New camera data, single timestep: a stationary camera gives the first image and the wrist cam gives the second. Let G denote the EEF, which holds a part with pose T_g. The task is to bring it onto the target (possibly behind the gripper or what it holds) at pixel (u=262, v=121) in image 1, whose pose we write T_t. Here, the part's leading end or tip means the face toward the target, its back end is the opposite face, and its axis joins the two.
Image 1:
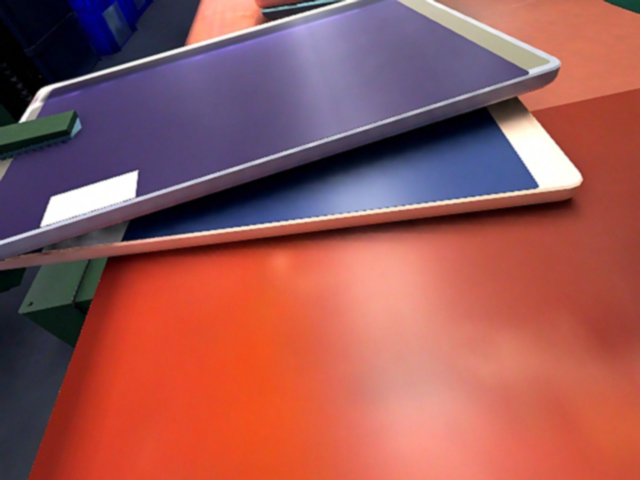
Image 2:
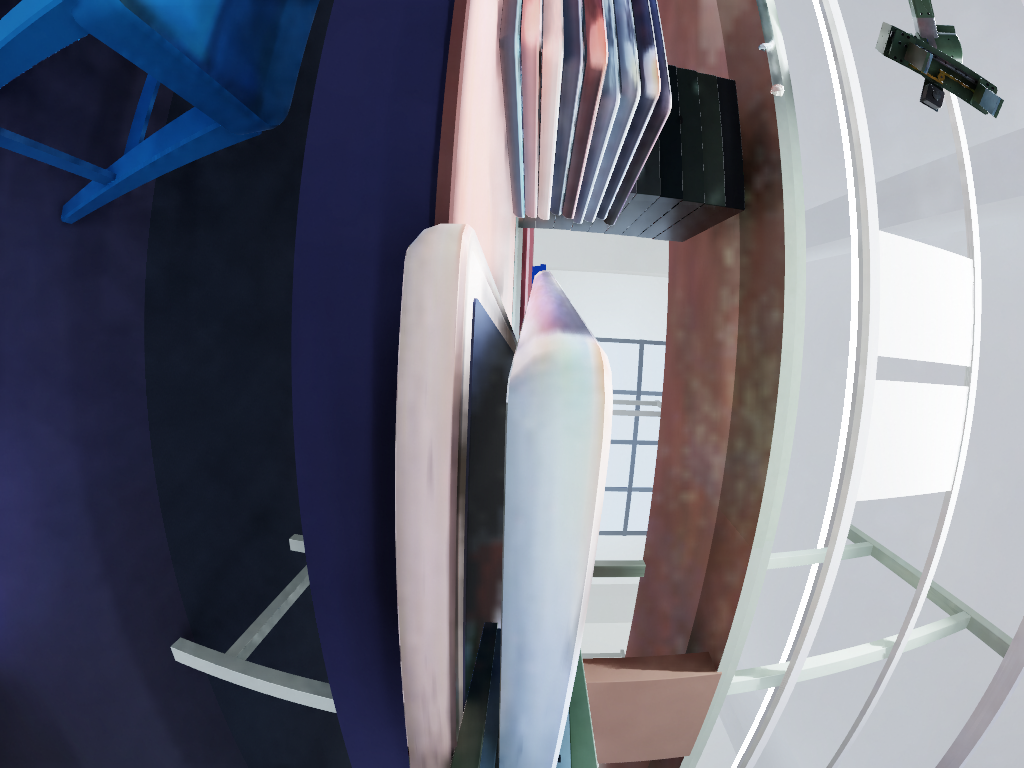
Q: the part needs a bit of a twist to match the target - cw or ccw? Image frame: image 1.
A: cw
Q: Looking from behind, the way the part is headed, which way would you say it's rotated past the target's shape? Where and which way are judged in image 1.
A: Counterclockwise.
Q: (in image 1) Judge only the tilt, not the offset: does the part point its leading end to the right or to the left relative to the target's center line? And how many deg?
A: 0 degrees
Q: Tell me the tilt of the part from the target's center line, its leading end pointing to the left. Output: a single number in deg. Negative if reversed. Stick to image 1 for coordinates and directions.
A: 0
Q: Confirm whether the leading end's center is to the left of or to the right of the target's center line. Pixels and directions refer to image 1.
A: Left
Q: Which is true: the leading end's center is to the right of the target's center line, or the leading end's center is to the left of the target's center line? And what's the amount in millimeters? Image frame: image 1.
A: Left, 3.6 mm
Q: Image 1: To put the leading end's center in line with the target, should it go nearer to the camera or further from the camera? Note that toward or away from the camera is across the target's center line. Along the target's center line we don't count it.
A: Nearer
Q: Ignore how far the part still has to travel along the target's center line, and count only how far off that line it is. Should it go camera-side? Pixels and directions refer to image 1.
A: Yes.
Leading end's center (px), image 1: (248, 96)
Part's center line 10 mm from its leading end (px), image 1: (243, 80)
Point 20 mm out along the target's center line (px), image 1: (252, 90)
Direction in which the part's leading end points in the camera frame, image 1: [0.16, 0.66, 0.74]
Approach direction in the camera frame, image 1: [0.16, 0.66, 0.74]
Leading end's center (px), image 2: (523, 481)
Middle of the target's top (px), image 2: (503, 509)
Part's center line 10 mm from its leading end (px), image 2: (545, 482)
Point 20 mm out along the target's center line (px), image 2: (543, 511)
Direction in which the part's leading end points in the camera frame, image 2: [-1.00, -0.04, 0.05]
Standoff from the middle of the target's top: 9.5 mm
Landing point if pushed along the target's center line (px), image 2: (503, 480)
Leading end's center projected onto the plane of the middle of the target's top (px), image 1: (252, 109)
